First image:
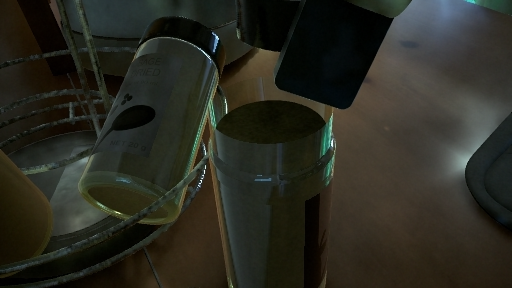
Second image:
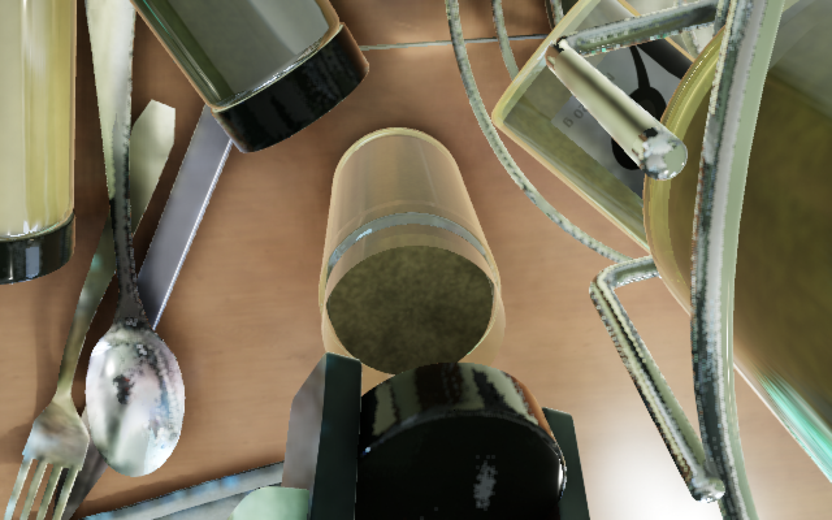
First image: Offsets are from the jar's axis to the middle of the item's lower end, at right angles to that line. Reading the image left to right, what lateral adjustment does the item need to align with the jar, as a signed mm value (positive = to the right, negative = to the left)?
-12.2 mm
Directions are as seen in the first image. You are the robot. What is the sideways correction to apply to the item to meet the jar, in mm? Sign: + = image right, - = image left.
-12.2 mm
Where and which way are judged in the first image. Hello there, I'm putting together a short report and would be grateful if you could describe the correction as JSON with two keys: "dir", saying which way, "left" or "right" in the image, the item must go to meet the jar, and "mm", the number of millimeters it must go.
{"dir": "left", "mm": 12.2}
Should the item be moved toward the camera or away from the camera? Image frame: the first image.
toward the camera
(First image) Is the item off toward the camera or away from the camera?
away from the camera
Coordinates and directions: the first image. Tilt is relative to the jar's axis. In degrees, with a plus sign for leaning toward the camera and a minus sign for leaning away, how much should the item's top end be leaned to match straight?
+7°
